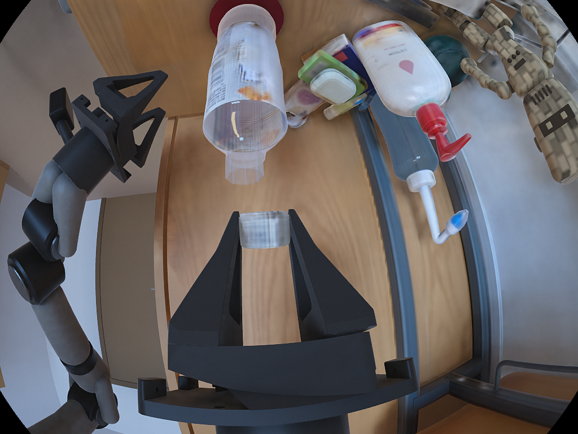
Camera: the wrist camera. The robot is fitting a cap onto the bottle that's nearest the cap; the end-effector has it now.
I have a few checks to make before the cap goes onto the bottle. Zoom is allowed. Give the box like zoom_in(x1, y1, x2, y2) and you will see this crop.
zoom_in(190, 120, 340, 270)
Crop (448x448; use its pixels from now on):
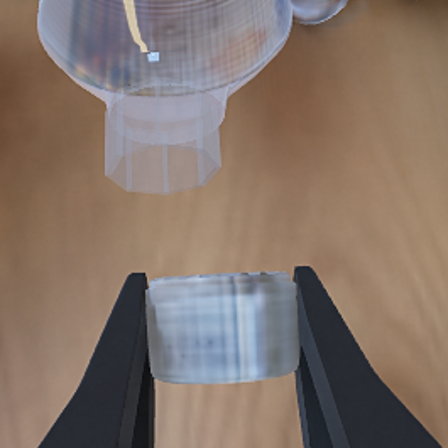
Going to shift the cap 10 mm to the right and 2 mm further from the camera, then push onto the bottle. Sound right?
Not yet. That move goes the wrong way. Tilt the cap's rear end 16° nearer to the camera, pivoting on its leading end. Shift the cap 10 mm to the left and 2 mm further from the camera. Then push it straight on.
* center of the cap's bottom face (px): [219, 275]
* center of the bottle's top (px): [162, 171]
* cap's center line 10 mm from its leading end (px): [222, 327]
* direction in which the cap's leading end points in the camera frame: [-0.05, -1.00, 0.00]
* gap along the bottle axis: 24 mm
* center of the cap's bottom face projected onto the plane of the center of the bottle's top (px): [212, 163]
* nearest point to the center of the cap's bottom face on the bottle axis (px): [167, 281]
